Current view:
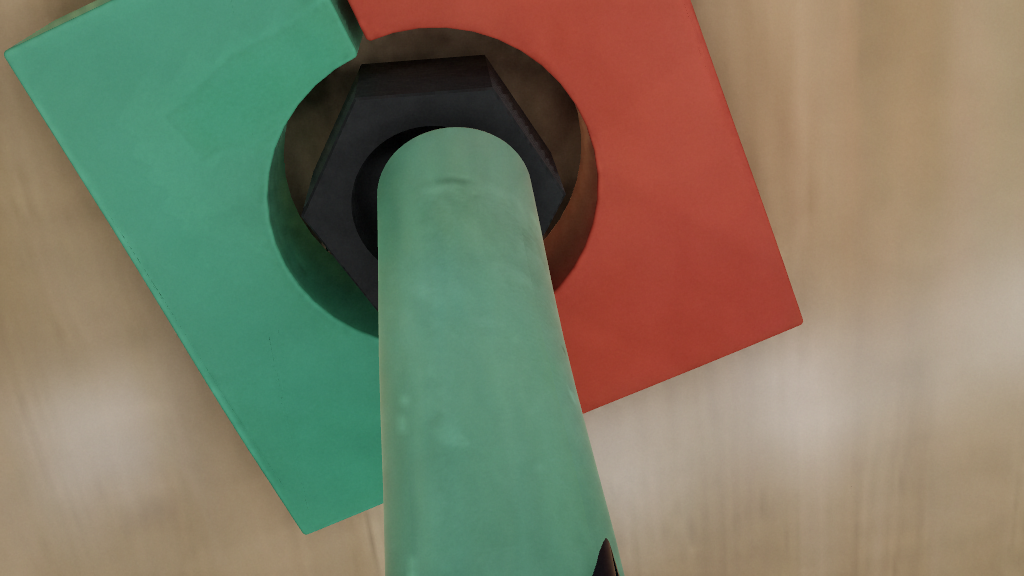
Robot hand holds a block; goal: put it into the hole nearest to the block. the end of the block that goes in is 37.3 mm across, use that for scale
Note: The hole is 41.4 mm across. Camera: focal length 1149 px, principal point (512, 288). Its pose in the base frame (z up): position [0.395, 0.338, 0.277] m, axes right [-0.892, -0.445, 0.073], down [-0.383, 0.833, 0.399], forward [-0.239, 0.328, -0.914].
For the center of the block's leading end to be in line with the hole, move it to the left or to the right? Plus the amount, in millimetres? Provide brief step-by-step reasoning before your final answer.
Leading end at (454, 192), hole at (434, 205)
Gap along the axis ≈ 10.5 mm
Pushed straight in, it lands at (453, 178)
Its miss has a component of 20.8 px to the right
Scale that way ≈ 3.99 px/mm
Offset = 20.8 / 3.99 = 5.2 mm
So: left, 5.2 mm

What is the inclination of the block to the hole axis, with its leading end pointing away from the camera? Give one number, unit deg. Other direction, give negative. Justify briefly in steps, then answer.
If it were straight, the block would be seen about 19° from end-on
It's seen about 33° from end-on
Its back end leans 33 - 19 = 14° further from the camera, so its leading end points nearer to the camera
So: -14

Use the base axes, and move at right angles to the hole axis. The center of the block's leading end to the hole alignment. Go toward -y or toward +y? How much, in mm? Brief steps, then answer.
Move to the right ≈ -5.2 mm, along [-0.88, -0.47, 0.00]
Move further from the camera ≈ 6.9 mm, along [-0.47, 0.88, 0.00]
y: -5.2 × -0.47 + 6.9 × 0.88 = 8.5 mm
So: +y, 8.5 mm

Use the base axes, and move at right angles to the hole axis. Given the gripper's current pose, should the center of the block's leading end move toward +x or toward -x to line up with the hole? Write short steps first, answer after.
Move to the right ≈ -5.2 mm, along [-0.88, -0.47, 0.00]
Move further from the camera ≈ 6.9 mm, along [-0.47, 0.88, 0.00]
x: -5.2 × -0.88 + 6.9 × -0.47 = 1.3 mm
So: +x

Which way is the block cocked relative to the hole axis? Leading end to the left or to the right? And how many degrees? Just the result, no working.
left, 1°

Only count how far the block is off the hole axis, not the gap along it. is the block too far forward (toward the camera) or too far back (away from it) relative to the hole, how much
too far forward, 6.9 mm

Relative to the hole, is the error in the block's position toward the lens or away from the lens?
Toward the lens

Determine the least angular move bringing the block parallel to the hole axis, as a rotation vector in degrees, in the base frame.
[12, 8, 0]

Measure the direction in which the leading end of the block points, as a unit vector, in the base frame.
[0.14, -0.20, -0.97]

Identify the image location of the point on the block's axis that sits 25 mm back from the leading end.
(461, 252)

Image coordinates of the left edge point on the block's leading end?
(377, 197)

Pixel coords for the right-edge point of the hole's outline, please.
(516, 201)

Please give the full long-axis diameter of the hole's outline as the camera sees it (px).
165 px

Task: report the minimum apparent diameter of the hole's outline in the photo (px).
154 px

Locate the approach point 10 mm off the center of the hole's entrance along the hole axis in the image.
(434, 219)

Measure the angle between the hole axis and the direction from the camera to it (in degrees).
19°
